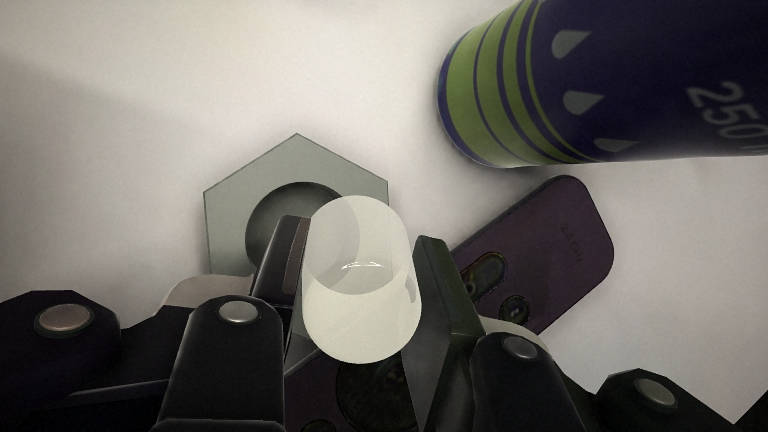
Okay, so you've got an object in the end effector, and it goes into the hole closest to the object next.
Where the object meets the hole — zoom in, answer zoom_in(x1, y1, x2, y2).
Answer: zoom_in(270, 40, 590, 360)
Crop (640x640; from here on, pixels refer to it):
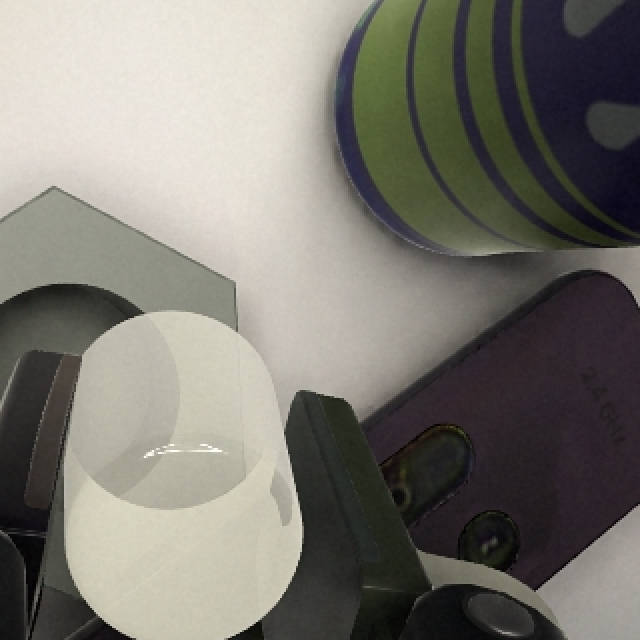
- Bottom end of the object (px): (170, 413)
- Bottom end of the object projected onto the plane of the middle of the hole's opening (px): (148, 402)

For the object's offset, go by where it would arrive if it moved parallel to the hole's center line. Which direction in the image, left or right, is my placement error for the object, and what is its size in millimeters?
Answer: Right, 11 mm

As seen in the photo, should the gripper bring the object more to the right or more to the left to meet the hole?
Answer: It should bring it more to the left.
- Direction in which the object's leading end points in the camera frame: [-0.10, -0.28, 0.95]

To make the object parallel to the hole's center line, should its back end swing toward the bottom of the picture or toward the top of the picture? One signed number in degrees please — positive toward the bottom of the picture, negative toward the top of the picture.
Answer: -12

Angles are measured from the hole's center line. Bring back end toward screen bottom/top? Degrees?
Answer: Toward screen top, 12°
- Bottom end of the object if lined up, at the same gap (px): (84, 409)

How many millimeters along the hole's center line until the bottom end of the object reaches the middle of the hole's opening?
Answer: Hard to tell when looking along the axis: about 3 to 18 mm. A look from the side would help.
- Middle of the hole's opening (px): (69, 398)

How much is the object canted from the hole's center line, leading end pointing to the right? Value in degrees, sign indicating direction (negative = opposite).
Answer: +12

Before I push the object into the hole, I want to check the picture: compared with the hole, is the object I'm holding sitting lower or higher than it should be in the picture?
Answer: lower

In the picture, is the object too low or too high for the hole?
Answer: It's too low in the picture.
